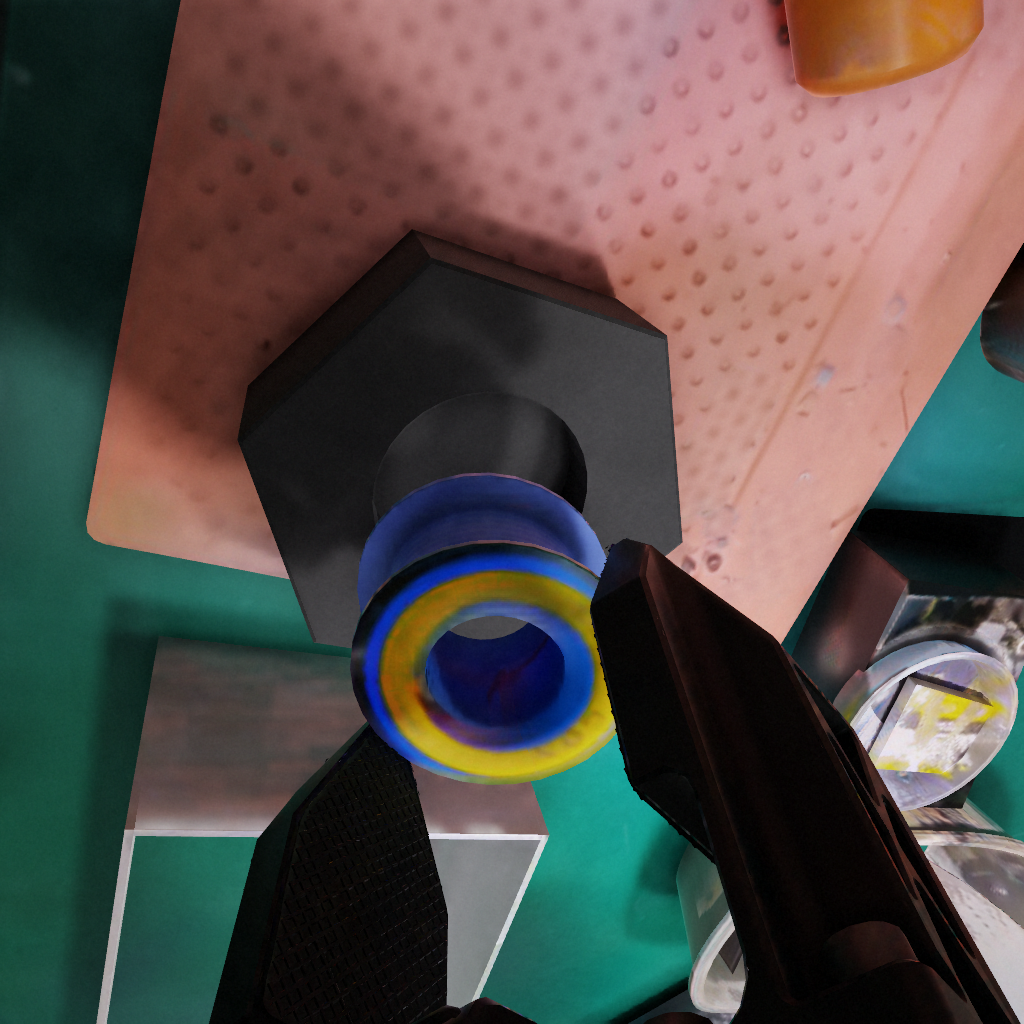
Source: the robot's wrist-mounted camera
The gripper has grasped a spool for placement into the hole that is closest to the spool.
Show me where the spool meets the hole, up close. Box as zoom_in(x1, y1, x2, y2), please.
zoom_in(150, 230, 720, 800)
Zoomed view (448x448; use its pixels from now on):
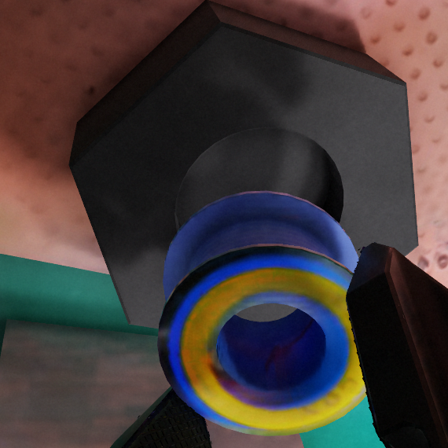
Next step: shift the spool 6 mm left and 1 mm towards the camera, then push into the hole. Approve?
No. That move goes the wrong way. Tilt the spool's tail end 12.4° right and 4.6° away from the camera, pivoting on its leading end. Shift the spool 6 mm right and 1 mm towards the camera. Then guide it straight in.
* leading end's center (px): (262, 282)
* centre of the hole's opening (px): (261, 210)
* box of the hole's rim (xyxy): [175, 127, 343, 283]
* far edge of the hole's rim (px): (285, 277)
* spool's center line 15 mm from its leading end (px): (258, 323)
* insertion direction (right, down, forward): [-0.21, -0.46, 0.86]
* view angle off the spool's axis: 33.0°
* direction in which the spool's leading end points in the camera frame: [0.01, -0.46, 0.89]
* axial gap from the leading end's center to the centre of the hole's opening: 28 mm
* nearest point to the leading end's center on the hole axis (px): (285, 268)
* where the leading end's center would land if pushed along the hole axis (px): (241, 222)
